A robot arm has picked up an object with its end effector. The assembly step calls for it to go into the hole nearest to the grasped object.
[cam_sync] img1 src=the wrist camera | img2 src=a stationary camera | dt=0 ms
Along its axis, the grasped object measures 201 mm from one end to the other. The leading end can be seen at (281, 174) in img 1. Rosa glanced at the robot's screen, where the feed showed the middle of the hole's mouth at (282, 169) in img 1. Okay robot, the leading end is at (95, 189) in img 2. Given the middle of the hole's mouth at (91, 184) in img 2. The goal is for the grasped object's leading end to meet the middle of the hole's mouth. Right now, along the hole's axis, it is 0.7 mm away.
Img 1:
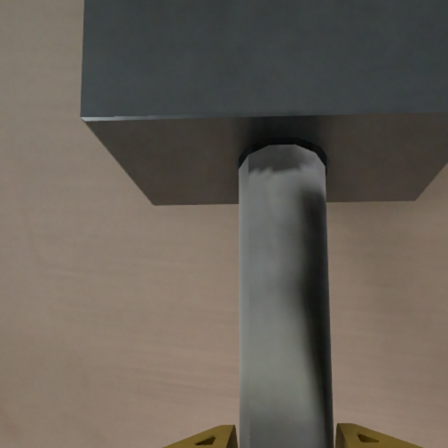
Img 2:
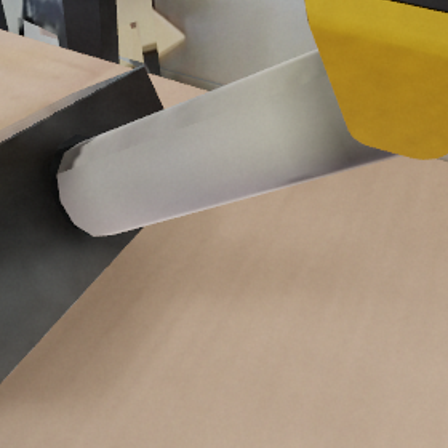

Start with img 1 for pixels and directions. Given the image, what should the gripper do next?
Swing the object's back end 3° further from the camera, pivoting on its leading end. Shift the object 2 mm nearer to the camera. Then guide it straight in.
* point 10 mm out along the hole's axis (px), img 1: (282, 200)
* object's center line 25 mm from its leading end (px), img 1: (281, 251)
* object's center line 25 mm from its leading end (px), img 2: (165, 166)
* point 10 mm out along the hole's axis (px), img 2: (118, 176)
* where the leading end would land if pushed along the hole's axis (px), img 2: (93, 189)
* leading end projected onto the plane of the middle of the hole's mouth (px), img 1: (281, 172)
